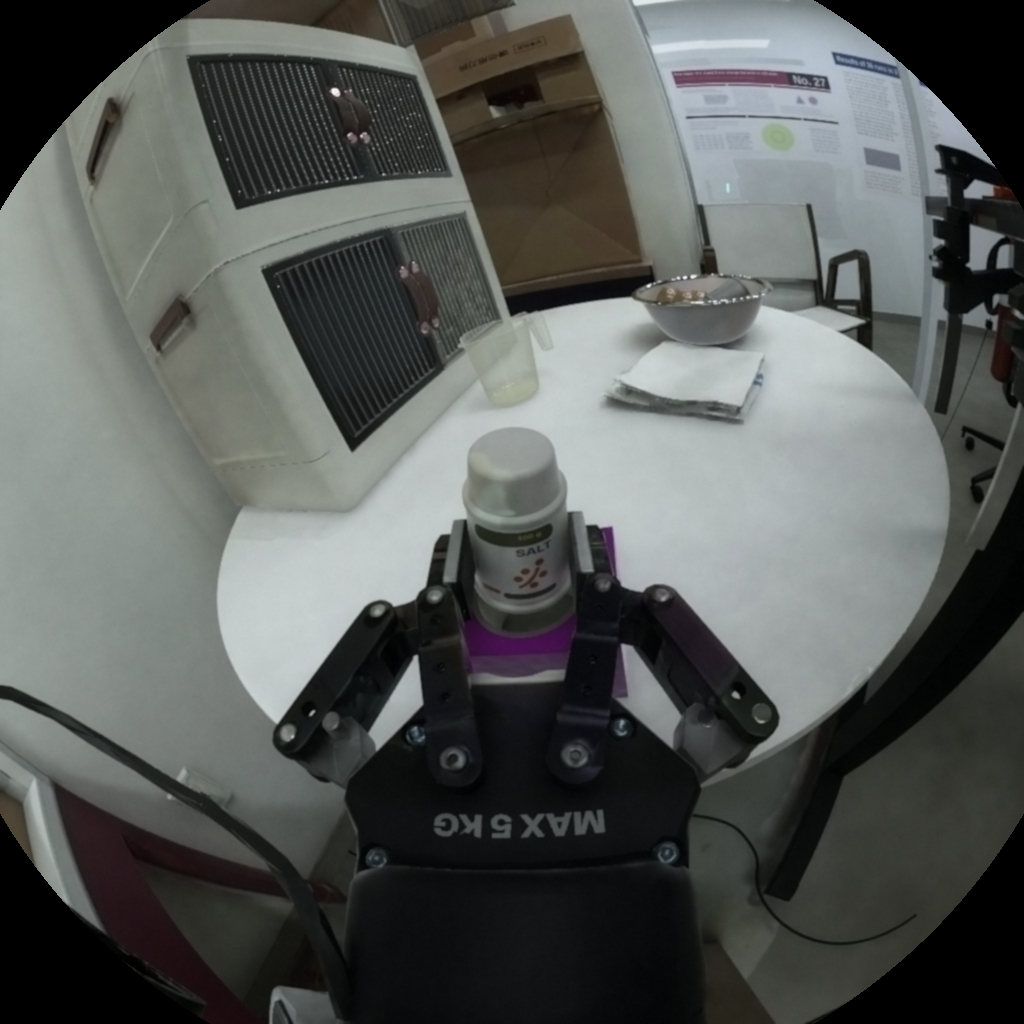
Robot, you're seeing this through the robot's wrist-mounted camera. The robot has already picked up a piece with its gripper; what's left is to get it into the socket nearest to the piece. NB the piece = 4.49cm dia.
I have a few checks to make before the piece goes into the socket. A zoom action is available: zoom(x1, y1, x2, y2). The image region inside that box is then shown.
zoom(370, 380, 670, 680)
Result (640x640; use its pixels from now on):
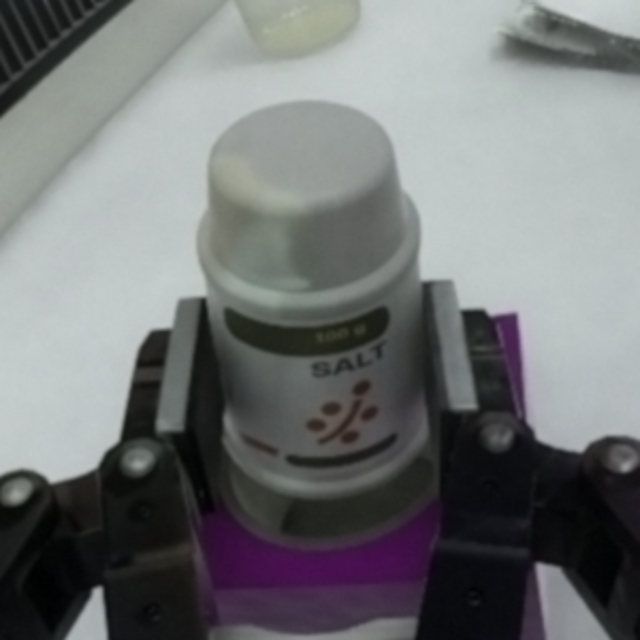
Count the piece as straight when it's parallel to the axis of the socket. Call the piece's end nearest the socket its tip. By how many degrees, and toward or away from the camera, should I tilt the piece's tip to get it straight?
7 degrees, toward the camera.
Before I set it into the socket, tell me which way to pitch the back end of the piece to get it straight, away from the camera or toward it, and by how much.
Away from the camera by 7°
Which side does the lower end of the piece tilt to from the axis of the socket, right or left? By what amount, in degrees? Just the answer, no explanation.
Left, 10°
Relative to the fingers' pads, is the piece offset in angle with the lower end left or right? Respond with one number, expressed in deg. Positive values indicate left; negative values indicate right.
1
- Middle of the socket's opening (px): (337, 442)
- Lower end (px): (326, 411)
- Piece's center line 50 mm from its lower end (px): (308, 227)
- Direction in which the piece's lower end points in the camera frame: [0.08, 0.73, 0.68]
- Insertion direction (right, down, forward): [0.28, 0.75, 0.60]
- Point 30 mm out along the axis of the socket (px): (298, 345)
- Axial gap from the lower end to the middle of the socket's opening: 9.7 mm
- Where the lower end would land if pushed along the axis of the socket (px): (337, 440)
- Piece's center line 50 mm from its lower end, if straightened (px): (250, 223)
